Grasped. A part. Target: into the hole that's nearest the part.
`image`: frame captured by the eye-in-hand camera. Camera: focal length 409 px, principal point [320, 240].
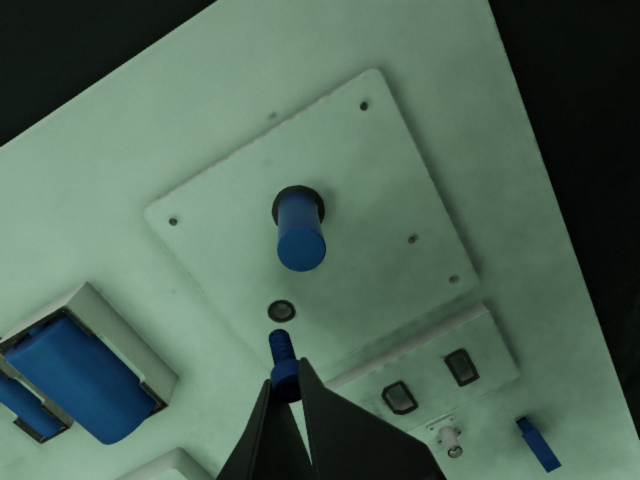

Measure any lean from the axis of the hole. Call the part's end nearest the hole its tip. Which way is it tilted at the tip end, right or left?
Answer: left

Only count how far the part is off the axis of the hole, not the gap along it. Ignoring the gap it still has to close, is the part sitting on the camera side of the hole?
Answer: Yes

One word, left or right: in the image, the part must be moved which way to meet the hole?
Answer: right

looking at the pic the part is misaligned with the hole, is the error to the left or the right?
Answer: to the left

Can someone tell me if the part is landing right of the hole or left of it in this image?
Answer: It's landing left of it.

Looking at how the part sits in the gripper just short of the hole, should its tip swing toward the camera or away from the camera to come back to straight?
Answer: Its tip should swing 1.8° away from the camera.

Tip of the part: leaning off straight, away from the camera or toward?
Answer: Toward

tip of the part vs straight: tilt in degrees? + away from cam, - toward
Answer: -1.8°
